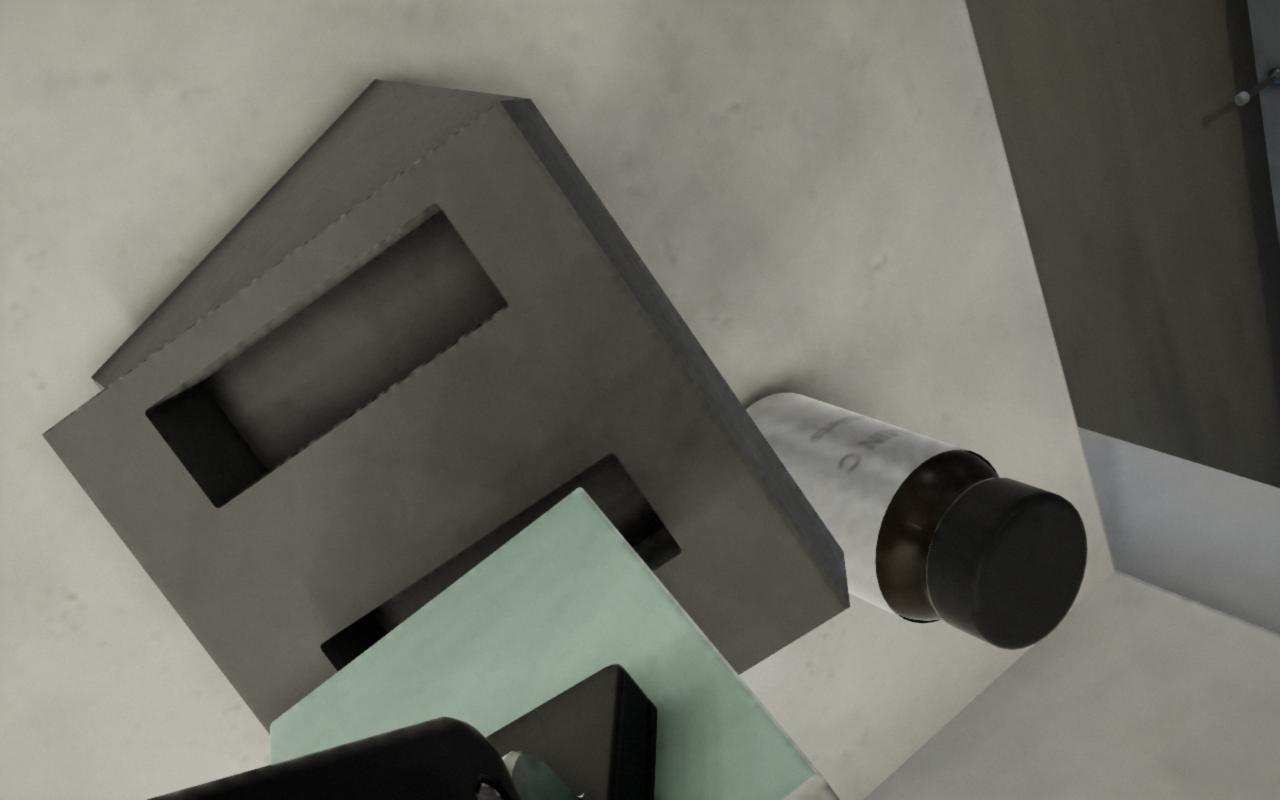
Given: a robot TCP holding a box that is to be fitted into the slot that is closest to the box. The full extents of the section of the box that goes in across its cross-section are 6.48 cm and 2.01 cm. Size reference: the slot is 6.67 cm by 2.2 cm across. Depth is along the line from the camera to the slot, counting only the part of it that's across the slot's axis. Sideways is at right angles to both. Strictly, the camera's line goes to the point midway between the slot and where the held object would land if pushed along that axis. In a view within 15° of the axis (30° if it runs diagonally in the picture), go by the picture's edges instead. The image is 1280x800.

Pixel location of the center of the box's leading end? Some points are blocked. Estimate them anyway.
x=461, y=646

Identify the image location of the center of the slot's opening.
x=497, y=599

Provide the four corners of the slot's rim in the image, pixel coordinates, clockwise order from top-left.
x=318, y=645, x=612, y=451, x=683, y=551, x=388, y=739

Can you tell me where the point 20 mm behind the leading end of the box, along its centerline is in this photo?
x=475, y=688

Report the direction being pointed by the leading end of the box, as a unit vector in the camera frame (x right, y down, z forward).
[-0.22, -0.17, 0.96]

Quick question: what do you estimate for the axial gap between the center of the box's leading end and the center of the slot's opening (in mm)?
19.4

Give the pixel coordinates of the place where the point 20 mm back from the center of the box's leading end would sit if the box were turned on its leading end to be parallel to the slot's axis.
x=434, y=693

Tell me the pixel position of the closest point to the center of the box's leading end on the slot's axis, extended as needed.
x=476, y=638

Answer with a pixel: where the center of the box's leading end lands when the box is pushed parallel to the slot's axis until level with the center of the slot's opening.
x=484, y=607

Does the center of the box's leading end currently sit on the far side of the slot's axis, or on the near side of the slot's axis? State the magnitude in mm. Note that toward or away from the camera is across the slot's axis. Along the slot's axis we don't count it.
2.6 mm to the far side

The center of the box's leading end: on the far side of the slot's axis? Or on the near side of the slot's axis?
far side

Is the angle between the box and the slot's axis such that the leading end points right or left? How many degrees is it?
15 degrees left

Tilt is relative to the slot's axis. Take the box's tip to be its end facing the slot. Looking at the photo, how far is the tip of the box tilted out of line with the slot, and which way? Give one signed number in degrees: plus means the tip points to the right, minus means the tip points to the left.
-15°

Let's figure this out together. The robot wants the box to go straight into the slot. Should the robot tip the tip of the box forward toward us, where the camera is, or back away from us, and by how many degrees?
Forward toward us, 11 degrees.

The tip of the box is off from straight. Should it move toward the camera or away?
toward

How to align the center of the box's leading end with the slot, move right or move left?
right

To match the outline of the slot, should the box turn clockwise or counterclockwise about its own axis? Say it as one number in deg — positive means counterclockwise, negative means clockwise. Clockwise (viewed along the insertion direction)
-1

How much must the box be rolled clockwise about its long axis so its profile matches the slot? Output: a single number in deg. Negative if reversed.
1
